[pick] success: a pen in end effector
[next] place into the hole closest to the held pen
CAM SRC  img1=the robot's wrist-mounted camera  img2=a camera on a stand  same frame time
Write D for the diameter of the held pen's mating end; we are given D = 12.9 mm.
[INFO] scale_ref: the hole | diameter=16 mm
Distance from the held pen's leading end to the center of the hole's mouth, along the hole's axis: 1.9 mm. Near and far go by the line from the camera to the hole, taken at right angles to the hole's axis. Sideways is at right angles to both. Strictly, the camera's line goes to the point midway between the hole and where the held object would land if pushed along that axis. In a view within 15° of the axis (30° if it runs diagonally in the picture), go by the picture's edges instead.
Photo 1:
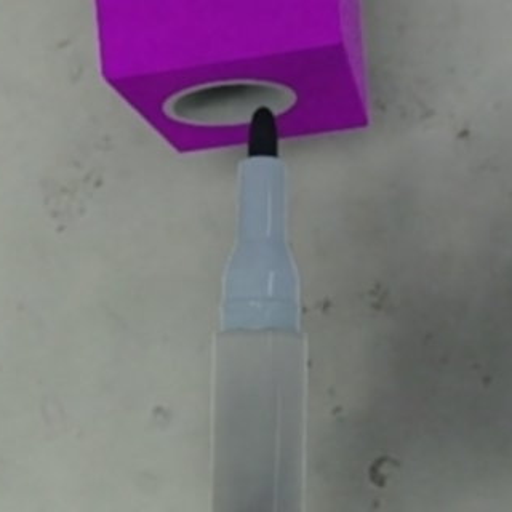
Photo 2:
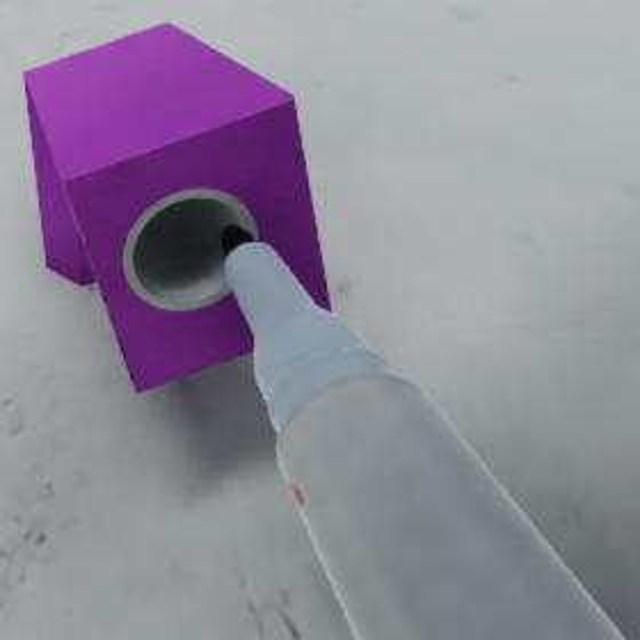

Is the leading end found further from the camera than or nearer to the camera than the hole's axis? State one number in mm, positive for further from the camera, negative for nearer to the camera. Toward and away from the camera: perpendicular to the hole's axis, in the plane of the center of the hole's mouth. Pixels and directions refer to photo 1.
-3.5
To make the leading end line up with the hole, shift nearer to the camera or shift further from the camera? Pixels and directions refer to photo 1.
Further
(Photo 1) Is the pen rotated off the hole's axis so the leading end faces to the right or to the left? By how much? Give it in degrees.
Right, 6°
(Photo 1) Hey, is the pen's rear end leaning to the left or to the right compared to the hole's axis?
Left
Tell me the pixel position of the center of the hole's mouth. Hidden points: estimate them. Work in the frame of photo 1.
(229, 104)
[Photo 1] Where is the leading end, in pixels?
(263, 107)
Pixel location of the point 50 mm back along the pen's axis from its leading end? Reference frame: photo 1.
(257, 471)
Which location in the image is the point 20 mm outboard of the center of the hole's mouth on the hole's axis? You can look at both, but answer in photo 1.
(241, 246)
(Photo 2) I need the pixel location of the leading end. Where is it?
(229, 230)
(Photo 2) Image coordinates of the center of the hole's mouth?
(191, 251)
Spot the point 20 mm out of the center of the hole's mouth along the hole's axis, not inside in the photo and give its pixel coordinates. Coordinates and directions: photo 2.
(261, 359)
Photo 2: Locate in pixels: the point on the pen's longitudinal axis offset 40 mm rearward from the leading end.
(425, 550)
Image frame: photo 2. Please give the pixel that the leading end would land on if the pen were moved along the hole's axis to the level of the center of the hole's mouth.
(223, 222)
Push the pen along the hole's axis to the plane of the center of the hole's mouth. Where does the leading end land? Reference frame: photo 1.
(262, 92)
